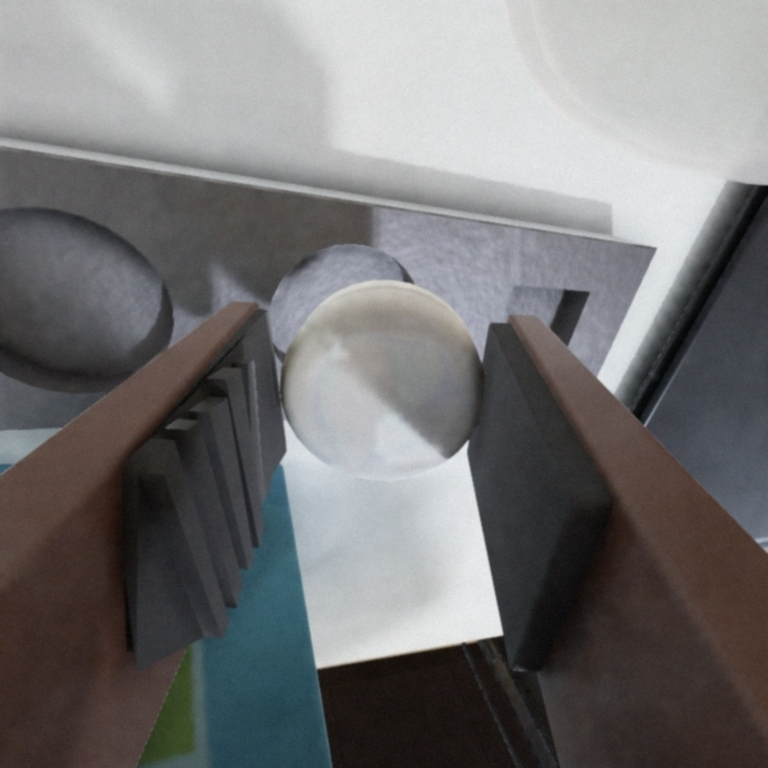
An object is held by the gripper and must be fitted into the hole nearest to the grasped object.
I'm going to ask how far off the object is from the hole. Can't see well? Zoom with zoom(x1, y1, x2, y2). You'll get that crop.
zoom(200, 140, 540, 480)
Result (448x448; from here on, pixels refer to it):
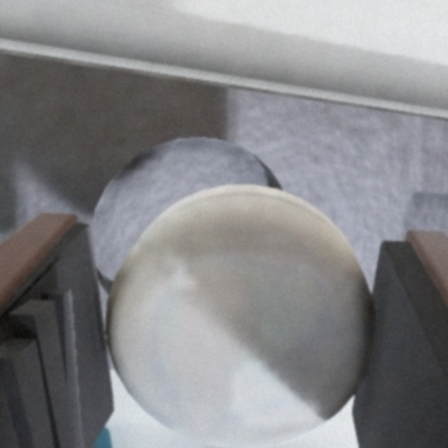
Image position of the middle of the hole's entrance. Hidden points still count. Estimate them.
(195, 242)
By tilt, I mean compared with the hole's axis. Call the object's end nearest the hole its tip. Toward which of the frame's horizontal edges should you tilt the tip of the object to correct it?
Toward the top edge
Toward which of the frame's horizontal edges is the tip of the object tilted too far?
Toward the bottom edge
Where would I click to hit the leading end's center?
(242, 303)
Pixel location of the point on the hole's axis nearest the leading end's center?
(245, 323)
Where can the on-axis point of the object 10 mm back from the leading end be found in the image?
(239, 335)
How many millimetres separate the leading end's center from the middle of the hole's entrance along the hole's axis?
29 mm
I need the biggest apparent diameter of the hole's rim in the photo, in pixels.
205
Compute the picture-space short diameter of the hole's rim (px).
187
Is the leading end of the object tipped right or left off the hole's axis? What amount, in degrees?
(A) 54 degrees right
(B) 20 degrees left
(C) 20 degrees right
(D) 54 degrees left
C
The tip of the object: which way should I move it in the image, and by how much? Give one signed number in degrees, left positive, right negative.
20°
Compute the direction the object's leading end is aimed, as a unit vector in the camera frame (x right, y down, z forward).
[0.03, -0.40, 0.91]
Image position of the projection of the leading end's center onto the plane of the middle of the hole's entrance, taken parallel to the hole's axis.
(192, 226)
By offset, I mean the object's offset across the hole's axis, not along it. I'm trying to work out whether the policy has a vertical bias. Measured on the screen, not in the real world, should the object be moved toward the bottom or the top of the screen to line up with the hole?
Bottom
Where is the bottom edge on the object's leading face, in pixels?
(242, 405)
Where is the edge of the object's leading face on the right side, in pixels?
(363, 300)
